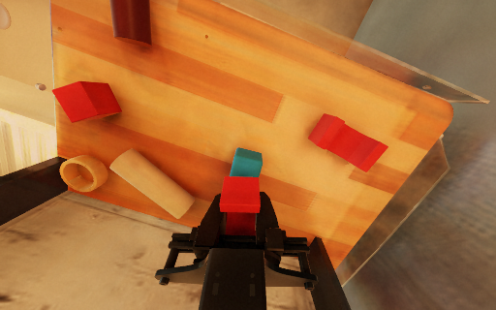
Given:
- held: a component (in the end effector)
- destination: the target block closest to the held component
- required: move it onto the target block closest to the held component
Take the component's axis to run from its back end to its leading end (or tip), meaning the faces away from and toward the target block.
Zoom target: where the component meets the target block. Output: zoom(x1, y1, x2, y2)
zoom(180, 140, 310, 270)
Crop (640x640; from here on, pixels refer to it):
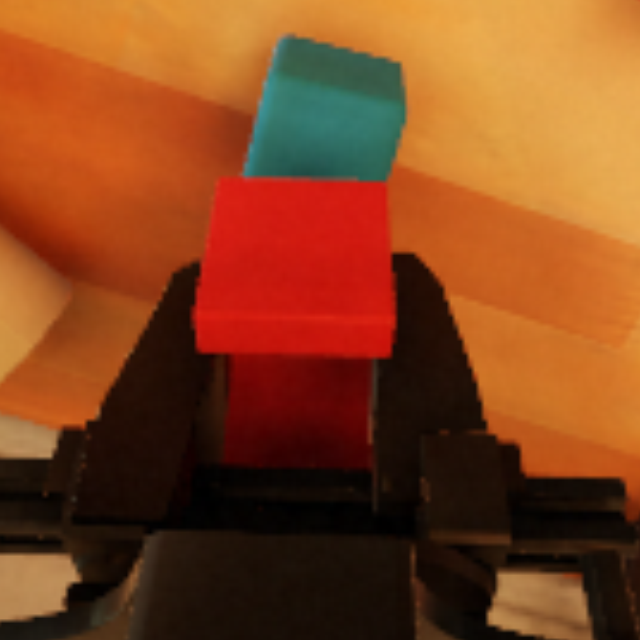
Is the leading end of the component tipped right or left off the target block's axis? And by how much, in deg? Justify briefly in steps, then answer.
Leading end at [302, 288]
20 mm back along its center line: [297, 381]
If it were straight, that would be at [294, 357]
The difference has a component of 5.0 px right
At about 5.76 px/mm, that's 5.0 / 5.76 = 0.9 mm
Its back end leans asin(0.9 / 20) = 3° that way, so its leading end points left
Answer: left, 3°
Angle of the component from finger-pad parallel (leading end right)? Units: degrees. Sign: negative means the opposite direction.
0
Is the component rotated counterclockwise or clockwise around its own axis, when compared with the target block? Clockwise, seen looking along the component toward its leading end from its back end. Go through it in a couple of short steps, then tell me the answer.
Across its leading end, its midline runs from [226, 286] to [377, 290]
Matched to the target block, that would run from [227, 276] to [374, 301]
So it's rolled about 12° counterclockwise
Answer: counterclockwise
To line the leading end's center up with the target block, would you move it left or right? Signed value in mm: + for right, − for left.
-1.2
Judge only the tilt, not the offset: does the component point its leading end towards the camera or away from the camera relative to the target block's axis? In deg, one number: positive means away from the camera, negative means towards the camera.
-16
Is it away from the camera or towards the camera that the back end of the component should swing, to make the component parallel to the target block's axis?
towards
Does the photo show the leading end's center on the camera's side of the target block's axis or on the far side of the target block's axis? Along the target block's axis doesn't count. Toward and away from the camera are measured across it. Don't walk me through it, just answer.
far side
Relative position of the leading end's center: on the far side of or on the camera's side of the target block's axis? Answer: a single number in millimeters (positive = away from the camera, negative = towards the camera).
+5.9
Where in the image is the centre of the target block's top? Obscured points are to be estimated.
[303, 223]
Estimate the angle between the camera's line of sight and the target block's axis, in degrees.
31°
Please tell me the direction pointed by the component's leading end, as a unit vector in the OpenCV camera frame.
[0.01, -0.60, 0.80]
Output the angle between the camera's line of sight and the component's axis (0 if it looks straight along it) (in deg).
52°
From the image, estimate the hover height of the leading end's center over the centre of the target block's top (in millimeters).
14.3 mm
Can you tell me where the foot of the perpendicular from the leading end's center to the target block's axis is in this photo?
[299, 262]
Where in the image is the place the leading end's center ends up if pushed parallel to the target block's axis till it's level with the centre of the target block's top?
[306, 248]
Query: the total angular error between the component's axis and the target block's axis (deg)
17°
